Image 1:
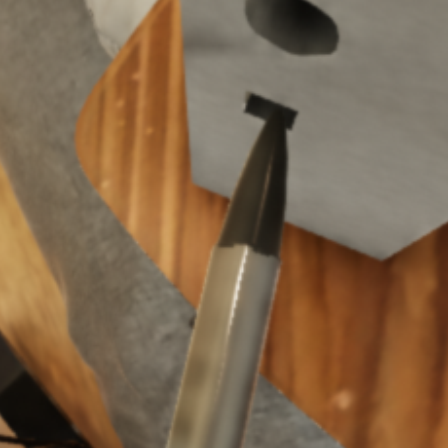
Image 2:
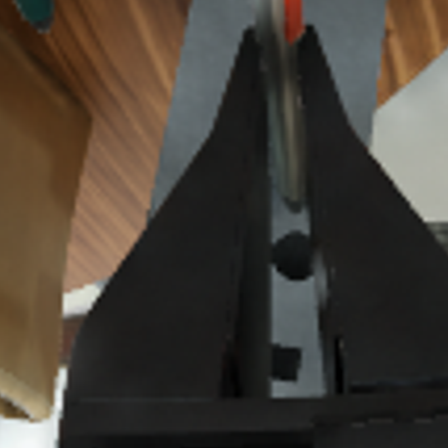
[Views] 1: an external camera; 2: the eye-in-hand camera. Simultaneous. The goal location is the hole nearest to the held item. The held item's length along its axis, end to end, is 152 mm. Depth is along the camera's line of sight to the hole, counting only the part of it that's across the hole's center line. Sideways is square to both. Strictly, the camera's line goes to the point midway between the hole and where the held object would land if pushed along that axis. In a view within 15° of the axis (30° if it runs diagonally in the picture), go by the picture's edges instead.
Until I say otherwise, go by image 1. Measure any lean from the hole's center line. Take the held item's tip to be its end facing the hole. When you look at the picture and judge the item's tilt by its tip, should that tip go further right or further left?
The tip should go further right.

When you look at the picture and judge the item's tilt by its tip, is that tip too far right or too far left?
The tip is too far left.

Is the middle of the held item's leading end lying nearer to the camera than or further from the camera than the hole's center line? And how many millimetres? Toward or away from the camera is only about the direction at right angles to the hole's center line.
further, 8.2 mm

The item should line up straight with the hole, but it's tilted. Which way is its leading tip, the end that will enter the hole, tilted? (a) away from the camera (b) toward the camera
a

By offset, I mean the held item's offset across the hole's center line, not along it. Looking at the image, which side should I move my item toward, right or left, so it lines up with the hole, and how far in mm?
Left, 2.6 mm
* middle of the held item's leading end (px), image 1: (278, 112)
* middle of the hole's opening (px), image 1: (291, 25)
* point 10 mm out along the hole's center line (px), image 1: (258, 103)
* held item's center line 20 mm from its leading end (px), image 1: (244, 266)
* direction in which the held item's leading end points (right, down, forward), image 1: [0.22, -0.95, 0.21]
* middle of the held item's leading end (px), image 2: (296, 211)
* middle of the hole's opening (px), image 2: (296, 256)
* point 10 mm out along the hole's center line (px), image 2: (303, 241)
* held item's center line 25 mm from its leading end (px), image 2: (292, 170)
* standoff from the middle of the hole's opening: 6.7 mm
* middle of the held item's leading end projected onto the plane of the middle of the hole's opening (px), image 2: (292, 221)
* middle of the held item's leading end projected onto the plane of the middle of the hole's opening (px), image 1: (298, 65)

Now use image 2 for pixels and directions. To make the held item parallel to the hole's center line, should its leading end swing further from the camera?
no

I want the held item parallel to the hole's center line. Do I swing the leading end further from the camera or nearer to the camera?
nearer
